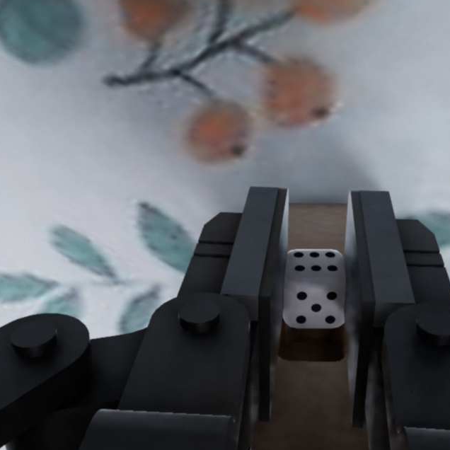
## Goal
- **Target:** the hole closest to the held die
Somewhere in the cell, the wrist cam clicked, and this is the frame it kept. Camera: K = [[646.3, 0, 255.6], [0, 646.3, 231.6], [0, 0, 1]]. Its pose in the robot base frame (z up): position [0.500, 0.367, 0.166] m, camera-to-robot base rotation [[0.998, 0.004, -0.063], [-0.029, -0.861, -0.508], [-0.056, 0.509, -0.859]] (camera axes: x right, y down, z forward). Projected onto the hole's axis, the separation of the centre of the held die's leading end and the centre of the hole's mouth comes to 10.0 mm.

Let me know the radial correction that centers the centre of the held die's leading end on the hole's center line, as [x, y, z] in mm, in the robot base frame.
[-0.1, 0.0, -4.9]
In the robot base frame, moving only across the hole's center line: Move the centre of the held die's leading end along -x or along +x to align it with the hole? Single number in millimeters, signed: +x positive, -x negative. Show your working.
Move right ≈ -0.3 mm, along [1.00, 0.00, 0.03]
Move to the far side ≈ 4.9 mm, along [0.03, 0.00, -1.00]
x: -0.3 × 1.0 + 4.9 × 0.03 = -0.2 mm
Answer: -0.2
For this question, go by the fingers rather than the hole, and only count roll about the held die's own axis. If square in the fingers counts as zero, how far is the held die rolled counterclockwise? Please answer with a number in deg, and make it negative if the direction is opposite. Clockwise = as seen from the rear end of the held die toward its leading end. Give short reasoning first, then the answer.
Across its leading end, its midline runs from (283, 314) to (342, 314)
Square in the fingers, that would run from (283, 312) to (342, 315)
So it's rolled about 5° counterclockwise
Answer: 5
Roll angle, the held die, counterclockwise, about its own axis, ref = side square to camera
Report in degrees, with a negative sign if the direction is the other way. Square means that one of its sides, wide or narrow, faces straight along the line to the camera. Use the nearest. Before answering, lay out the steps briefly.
Across its leading end, its midline runs from (283, 314) to (342, 314)
Square to the camera, that would run from (283, 312) to (342, 315)
So it's rolled about 5° counterclockwise
Answer: 5
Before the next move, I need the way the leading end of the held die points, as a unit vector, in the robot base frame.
[-0.02, -1.00, 0.00]
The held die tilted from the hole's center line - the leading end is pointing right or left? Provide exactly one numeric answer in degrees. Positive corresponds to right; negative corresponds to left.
-1
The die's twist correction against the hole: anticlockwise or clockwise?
The twist correction is clockwise.
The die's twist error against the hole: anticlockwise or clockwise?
The twist error is anticlockwise.
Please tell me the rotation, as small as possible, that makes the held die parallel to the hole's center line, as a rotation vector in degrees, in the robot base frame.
[0, 0, 1]
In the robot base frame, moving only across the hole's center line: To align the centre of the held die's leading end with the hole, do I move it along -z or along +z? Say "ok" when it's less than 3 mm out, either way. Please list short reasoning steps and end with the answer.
Move right ≈ -0.3 mm, along [1.00, 0.00, 0.03]
Move to the far side ≈ 4.9 mm, along [0.03, 0.00, -1.00]
z: -0.3 × 0.03 + 4.9 × -1.0 = -4.9 mm
Answer: -z
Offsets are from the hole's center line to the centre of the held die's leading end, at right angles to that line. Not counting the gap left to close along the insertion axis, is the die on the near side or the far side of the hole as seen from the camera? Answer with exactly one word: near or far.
near
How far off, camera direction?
4.9 mm too close to the camera.
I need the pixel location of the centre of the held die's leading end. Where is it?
(312, 314)
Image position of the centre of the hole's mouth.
(311, 337)
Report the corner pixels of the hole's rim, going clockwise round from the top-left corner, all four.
(278, 315), (344, 317), (347, 362), (275, 360)
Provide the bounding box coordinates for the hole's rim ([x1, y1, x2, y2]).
[275, 315, 347, 362]
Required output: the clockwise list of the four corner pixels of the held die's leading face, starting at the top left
(282, 296), (339, 296), (345, 333), (284, 333)
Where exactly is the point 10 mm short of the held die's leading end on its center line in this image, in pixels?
(314, 271)
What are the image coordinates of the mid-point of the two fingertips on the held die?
(315, 254)
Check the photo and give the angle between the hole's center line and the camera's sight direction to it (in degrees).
50
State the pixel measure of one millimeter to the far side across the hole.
3.1
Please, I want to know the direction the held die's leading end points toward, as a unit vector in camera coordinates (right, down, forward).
[0.01, 0.86, 0.51]
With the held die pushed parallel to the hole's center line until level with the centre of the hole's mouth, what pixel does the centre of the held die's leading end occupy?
(312, 353)
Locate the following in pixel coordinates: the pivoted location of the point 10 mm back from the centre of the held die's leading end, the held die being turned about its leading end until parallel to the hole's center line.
(313, 271)
